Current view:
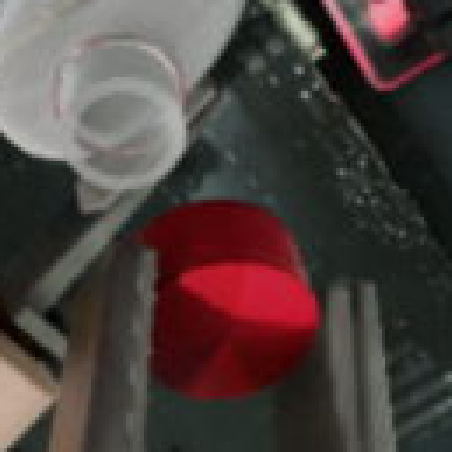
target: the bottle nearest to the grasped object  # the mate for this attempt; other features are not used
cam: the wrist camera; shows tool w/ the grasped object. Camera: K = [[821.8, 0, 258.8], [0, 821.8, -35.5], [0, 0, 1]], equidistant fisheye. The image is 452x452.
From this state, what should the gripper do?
Shift the grasped object 11.2 mm left and 14.4 mm to the near side. Then slide it straight on.

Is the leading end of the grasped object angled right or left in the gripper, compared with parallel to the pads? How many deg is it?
1° right
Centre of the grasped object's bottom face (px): (211, 271)
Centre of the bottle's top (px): (123, 135)
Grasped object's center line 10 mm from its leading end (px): (220, 307)
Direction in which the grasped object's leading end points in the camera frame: [-0.20, -0.28, 0.94]
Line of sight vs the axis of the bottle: 28°
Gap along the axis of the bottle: 28.9 mm
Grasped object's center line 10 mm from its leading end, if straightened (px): (220, 307)
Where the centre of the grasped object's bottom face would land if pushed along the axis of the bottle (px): (189, 187)
